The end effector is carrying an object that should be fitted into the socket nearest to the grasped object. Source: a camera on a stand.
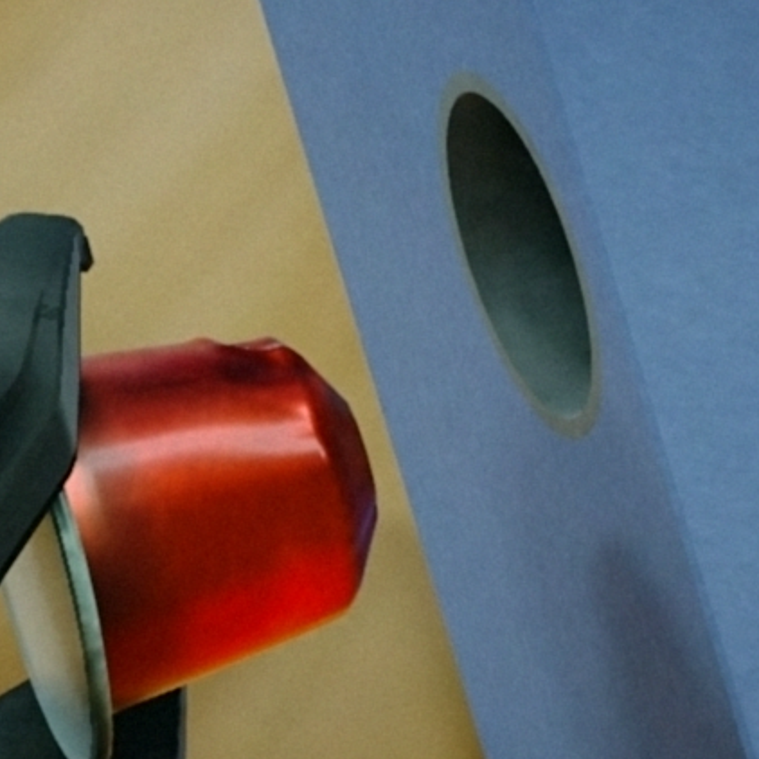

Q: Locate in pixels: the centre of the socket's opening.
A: (518, 255)
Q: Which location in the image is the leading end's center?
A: (356, 462)
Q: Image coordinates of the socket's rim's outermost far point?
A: (471, 273)
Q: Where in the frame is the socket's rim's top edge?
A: (462, 92)
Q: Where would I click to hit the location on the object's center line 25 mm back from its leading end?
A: (53, 541)
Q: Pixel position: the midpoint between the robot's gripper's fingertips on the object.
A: (104, 441)
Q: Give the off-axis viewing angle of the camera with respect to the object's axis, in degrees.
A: 79°
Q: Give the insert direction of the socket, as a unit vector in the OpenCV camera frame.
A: [0.92, -0.32, 0.25]
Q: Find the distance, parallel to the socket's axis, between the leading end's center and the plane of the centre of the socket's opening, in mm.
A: 19.6 mm
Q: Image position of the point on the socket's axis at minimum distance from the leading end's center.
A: (294, 330)
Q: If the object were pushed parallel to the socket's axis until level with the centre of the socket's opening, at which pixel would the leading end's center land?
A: (581, 385)
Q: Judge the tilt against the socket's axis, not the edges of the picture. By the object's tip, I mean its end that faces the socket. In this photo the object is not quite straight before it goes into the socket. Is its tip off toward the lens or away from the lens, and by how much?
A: Toward the lens, 4°
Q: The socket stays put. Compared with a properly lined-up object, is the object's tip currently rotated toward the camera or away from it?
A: The tip is rotated 4° toward the camera.
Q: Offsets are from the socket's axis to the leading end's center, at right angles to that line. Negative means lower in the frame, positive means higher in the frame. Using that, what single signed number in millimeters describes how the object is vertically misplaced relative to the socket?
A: -11.5 mm
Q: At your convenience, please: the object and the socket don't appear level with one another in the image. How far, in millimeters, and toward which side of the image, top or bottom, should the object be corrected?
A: Toward the top, 11.5 mm
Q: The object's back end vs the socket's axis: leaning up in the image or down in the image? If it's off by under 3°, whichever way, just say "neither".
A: up
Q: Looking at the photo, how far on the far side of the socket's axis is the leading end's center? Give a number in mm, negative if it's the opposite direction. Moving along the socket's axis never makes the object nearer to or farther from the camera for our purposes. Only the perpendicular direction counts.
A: -4.8
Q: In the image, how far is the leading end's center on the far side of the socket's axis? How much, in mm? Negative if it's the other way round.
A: -4.8
